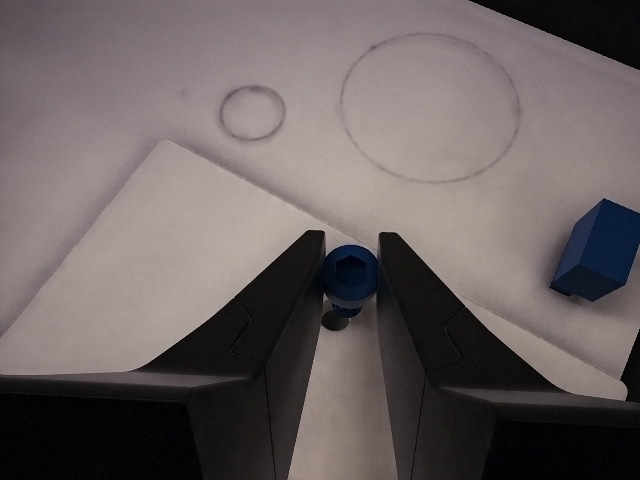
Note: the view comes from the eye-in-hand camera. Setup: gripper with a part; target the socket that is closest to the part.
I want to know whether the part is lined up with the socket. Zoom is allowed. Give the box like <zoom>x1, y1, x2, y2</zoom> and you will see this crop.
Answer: <zoom>300, 270, 400, 370</zoom>
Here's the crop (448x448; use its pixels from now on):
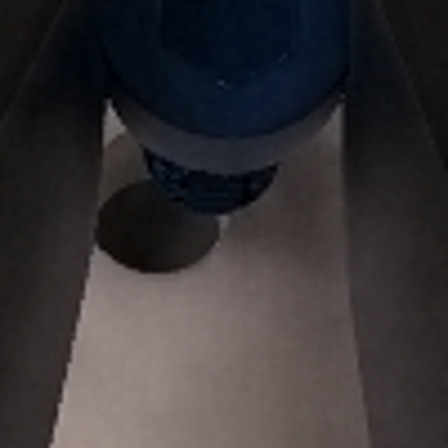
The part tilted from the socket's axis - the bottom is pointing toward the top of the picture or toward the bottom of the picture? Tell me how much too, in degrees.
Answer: 0 deg
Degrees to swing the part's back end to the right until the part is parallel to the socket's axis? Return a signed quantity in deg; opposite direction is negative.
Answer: 0
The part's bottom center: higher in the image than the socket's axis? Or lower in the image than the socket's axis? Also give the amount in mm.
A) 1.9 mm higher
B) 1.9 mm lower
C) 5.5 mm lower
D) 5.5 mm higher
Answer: A
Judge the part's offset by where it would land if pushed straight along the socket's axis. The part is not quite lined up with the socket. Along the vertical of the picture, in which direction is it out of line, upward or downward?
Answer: Upward
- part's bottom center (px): (211, 146)
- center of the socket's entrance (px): (156, 198)
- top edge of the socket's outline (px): (156, 125)
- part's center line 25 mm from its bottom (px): (226, 24)
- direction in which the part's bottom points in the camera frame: [0.02, 0.35, 0.93]
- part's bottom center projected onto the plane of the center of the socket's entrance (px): (209, 167)
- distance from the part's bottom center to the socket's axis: 3.7 mm
